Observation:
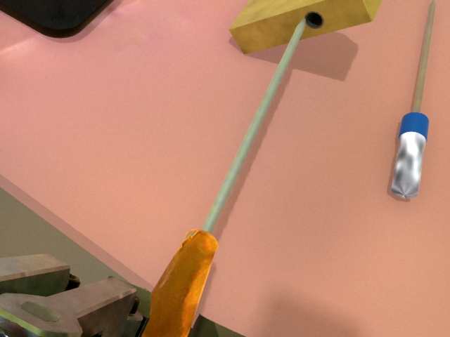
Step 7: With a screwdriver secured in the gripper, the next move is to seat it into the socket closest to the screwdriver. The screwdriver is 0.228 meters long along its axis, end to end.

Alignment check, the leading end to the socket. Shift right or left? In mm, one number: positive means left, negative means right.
-4.5

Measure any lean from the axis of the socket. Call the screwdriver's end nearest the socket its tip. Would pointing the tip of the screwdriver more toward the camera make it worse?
No

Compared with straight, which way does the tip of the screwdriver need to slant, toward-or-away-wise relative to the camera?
Toward the camera

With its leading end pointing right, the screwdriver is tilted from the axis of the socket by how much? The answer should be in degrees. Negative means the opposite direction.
-3

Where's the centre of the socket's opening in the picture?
(314, 20)

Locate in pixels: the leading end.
(304, 19)

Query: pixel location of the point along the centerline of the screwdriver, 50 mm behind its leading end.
(275, 81)

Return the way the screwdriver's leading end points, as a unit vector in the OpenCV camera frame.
[0.36, -0.75, 0.56]

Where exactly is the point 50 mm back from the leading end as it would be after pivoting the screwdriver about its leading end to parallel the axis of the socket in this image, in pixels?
(268, 80)

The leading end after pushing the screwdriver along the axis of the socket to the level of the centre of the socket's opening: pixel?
(306, 15)
